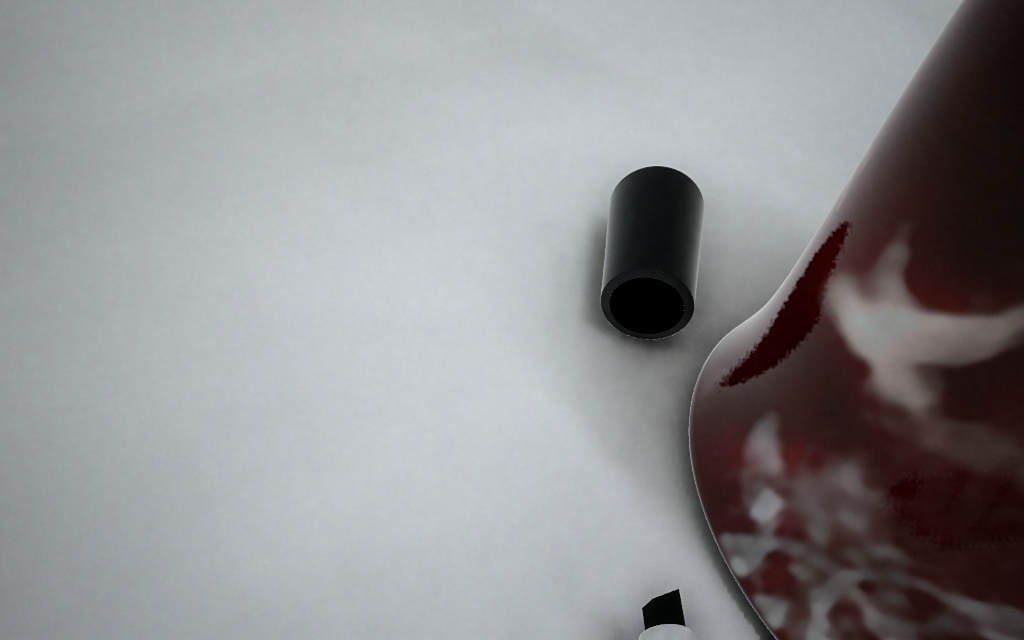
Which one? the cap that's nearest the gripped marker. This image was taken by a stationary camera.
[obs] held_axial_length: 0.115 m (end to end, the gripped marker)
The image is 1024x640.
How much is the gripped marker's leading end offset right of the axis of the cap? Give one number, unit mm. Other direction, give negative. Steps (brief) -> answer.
Leading end at (662, 591), cap at (646, 306)
Gap along the axis ≈ 54.7 mm
Pushed straight in, it lands at (681, 302)
Its miss has a component of 34.4 px right
Scale that way ≈ 5.78 px/mm
Offset = 34.4 / 5.78 = 6.0 mm
So: 6.0

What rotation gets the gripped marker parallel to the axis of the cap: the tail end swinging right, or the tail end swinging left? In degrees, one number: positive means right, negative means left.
-12

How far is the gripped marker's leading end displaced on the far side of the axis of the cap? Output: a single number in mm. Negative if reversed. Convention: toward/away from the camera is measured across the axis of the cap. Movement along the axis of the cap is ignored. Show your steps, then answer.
Leading end at (662, 591), cap at (646, 306)
Gap along the axis ≈ 54.7 mm
Pushed straight in, it lands at (681, 302)
Its miss has a component of 6.1 px towards the camera
Scale that way ≈ 4.29 px/mm
Offset = 6.1 / 4.29 = 1.4 mm
So: -1.4

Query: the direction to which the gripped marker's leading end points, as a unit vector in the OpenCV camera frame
[-0.01, -0.69, 0.73]
